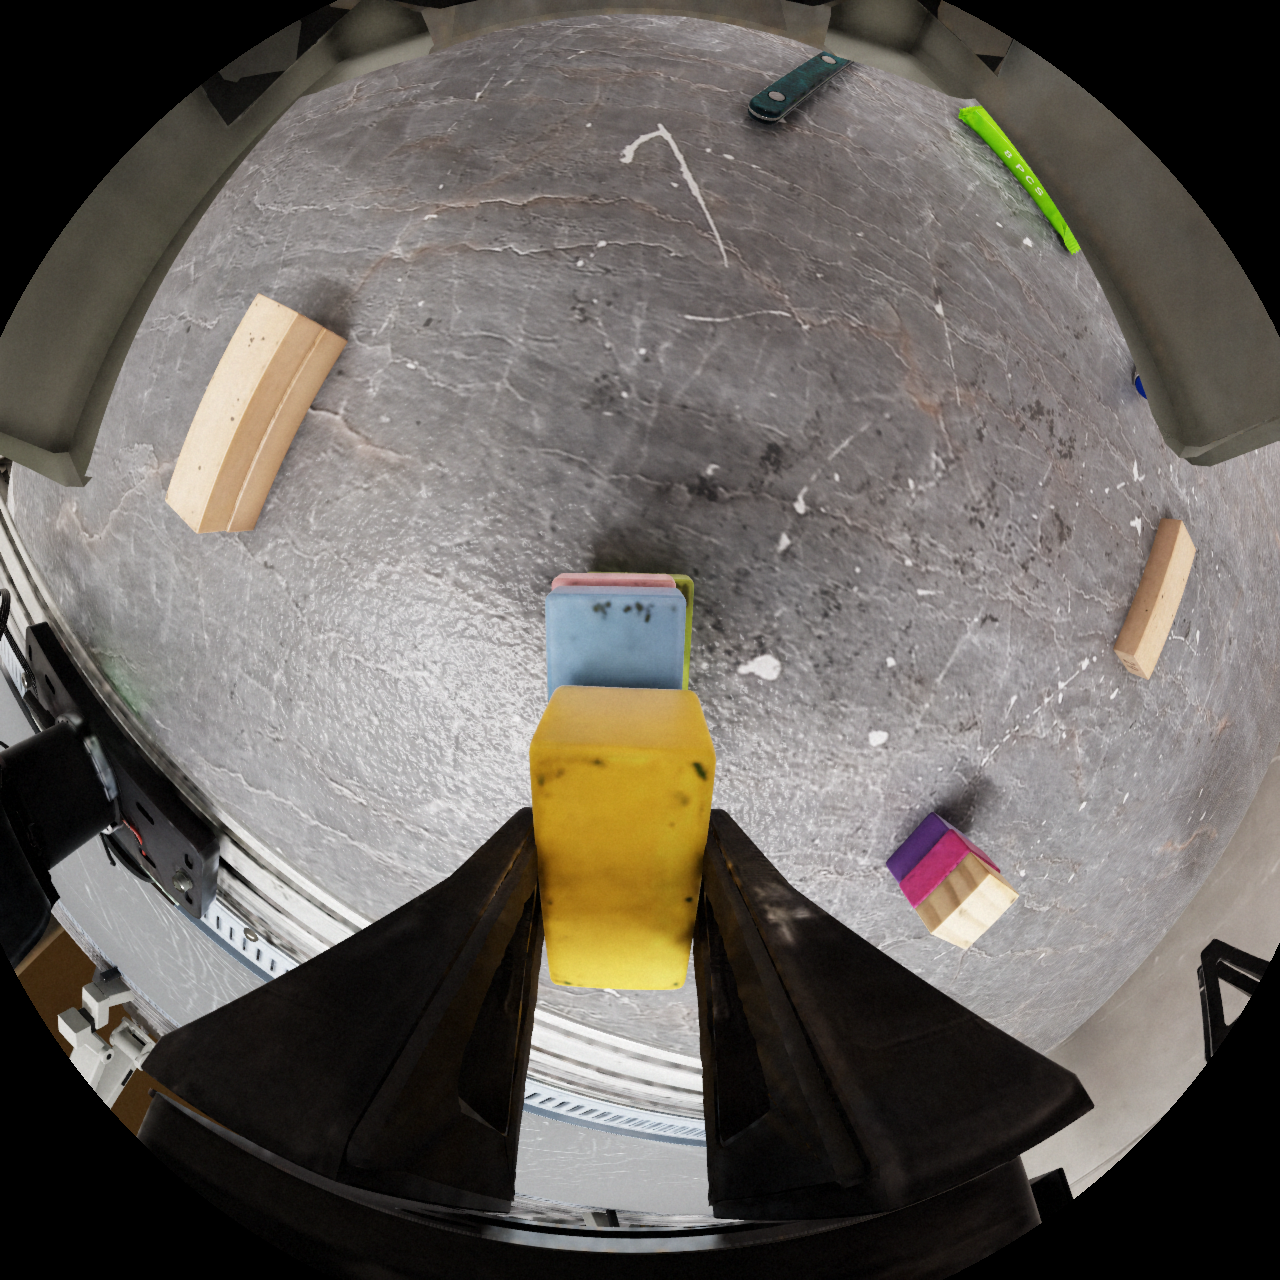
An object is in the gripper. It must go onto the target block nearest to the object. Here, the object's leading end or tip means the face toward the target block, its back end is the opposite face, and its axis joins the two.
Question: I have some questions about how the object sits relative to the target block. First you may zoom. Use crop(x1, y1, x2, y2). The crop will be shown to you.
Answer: crop(350, 500, 920, 1070)
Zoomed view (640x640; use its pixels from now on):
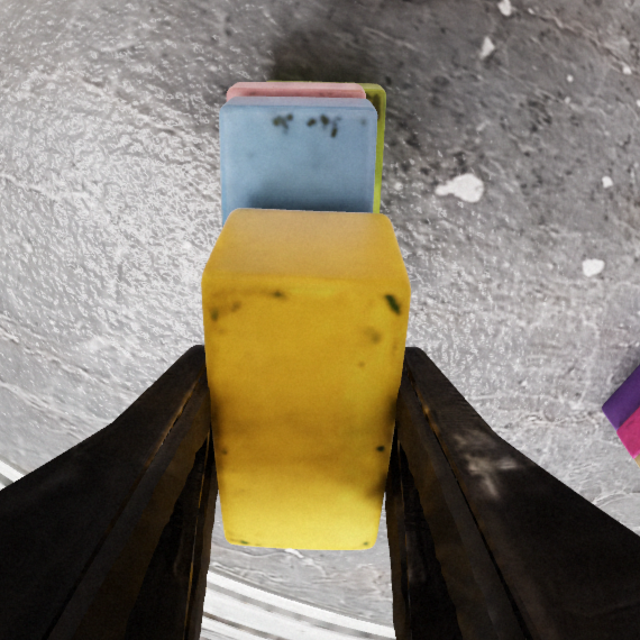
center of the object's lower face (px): [306, 346]
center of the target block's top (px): [296, 264]
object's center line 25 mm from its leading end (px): [302, 428]
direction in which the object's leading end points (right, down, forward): [-0.01, -0.23, 0.97]
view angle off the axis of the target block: 25°
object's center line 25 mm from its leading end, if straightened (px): [302, 428]
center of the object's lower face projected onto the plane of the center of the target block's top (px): [306, 337]
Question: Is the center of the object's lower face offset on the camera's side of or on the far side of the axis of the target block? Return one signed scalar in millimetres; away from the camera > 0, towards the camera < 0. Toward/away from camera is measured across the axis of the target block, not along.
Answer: 16.4
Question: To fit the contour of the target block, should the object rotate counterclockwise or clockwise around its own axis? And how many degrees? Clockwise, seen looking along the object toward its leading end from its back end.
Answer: counterclockwise, 1°
